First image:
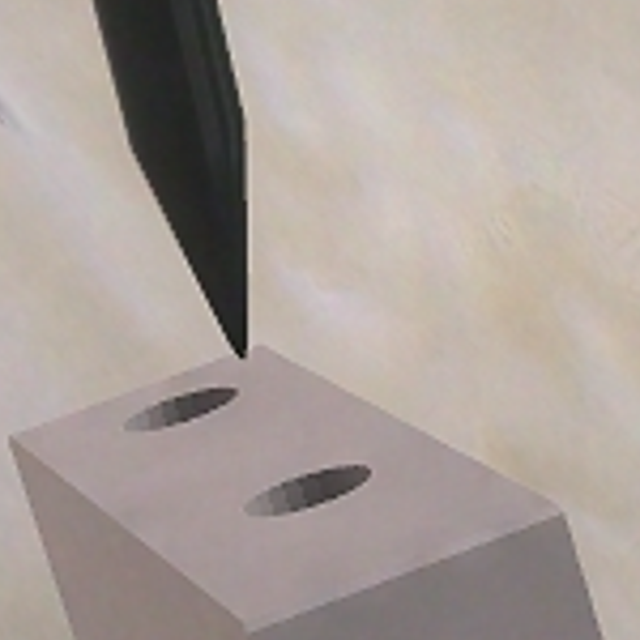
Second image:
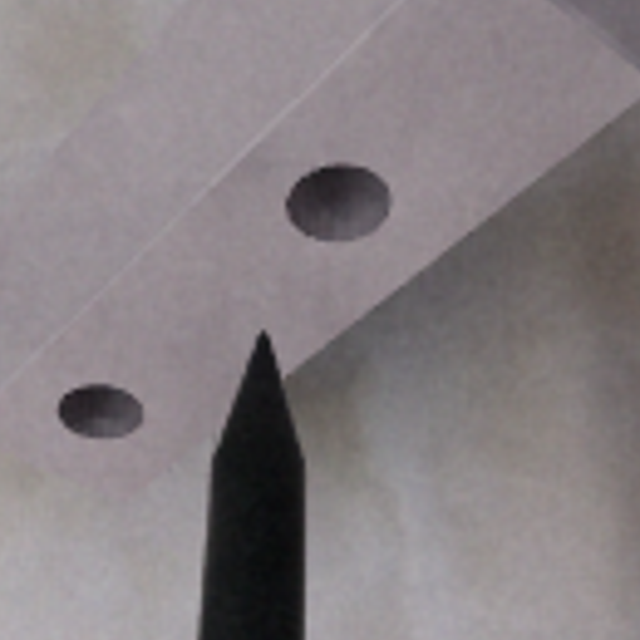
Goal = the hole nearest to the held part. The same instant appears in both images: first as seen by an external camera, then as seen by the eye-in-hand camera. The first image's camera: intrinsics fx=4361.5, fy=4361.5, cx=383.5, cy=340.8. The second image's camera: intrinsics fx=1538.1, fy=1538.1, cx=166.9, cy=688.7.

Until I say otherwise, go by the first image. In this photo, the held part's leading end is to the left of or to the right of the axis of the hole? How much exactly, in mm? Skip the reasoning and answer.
1.4 mm left

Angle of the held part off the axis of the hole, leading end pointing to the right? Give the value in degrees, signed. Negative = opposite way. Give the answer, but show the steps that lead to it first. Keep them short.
Leading end at [243, 360]
20 mm back along its center line: [173, 77]
If it were straight, that would be at [153, 81]
The difference has a component of 20.4 px to the right
At about 14.98 px/mm, that's 20.4 / 14.98 = 1.4 mm
Its tail end leans asin(1.4 / 20) = 4° that way, so its leading end points to the left
So: -4

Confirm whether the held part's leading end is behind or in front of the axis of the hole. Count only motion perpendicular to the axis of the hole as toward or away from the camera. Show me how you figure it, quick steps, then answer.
The first image: leading end at [243, 360], hole at [307, 491]
The second image: leading end at [264, 330], hole at [338, 204]
Let g be the gap along the axis, d the offset away from the first image's camera, and s the offset to the right in the first image
s ≈ -1.4 mm
In the first image it looks 9.8 mm out along the axis: 0.97 g + 0.24 d = 9.8
In the second image it looks -6.7 mm across the axis (right is positive): -0.81 d - 0.59 s = -6.7
Solving: g = 7.8 mm, d = 9.3 mm
So: behind
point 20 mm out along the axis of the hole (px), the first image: [216, 207]
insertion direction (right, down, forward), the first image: [0.29, 0.93, 0.21]
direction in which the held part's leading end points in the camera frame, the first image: [0.22, 0.94, 0.24]
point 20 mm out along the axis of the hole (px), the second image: [342, 389]
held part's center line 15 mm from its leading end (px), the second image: [258, 462]
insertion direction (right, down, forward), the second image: [0.04, -0.88, 0.47]
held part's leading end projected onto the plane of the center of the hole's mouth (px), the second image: [264, 263]
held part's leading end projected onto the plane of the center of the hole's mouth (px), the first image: [277, 466]

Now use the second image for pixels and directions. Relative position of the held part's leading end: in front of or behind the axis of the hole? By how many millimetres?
6.8 mm behind

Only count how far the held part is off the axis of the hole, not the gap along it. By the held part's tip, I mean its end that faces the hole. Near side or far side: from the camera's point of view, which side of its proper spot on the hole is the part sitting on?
Far side

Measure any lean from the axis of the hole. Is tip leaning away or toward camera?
away
